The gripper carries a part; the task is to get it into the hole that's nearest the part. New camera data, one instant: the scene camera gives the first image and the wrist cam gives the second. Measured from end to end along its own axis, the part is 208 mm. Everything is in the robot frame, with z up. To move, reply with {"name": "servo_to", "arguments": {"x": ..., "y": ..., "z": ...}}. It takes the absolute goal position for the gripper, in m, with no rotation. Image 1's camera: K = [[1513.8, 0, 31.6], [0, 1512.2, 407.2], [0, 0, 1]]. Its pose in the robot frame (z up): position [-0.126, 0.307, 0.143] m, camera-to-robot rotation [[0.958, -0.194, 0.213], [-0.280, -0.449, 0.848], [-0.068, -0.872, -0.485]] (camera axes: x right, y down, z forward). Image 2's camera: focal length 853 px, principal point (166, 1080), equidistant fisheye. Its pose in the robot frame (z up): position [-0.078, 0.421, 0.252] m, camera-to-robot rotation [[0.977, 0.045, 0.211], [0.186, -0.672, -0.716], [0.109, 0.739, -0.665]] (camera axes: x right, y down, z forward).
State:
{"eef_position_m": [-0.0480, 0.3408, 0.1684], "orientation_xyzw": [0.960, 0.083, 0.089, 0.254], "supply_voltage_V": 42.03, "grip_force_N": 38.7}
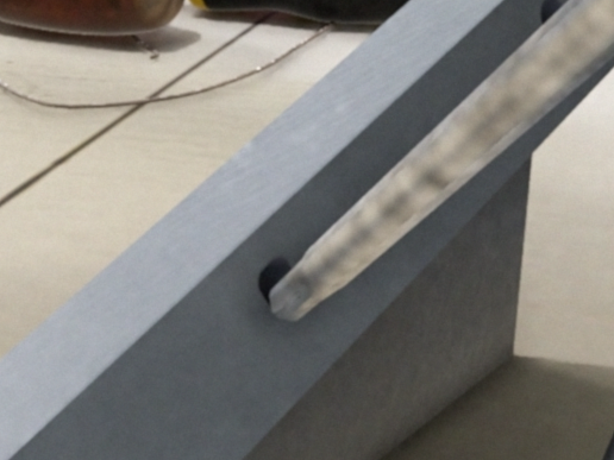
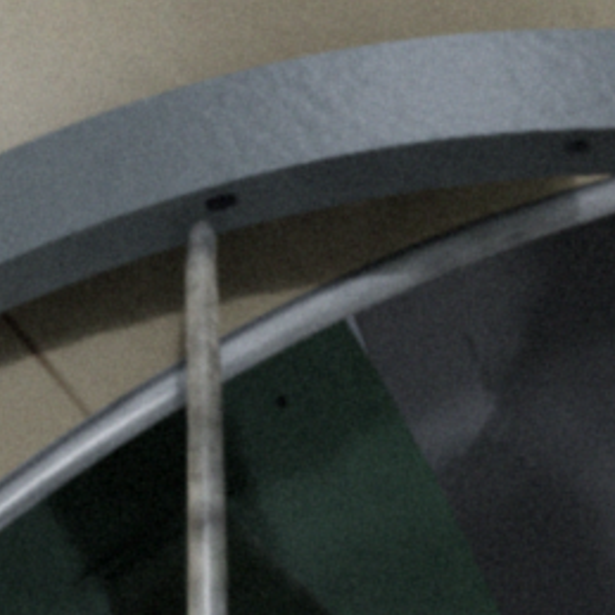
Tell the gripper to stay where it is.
{"name": "servo_to", "arguments": {"x": -0.0480, "y": 0.3408, "z": 0.1684}}
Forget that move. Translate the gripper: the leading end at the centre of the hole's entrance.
{"name": "servo_to", "arguments": {"x": -0.0454, "y": 0.3458, "z": 0.1695}}
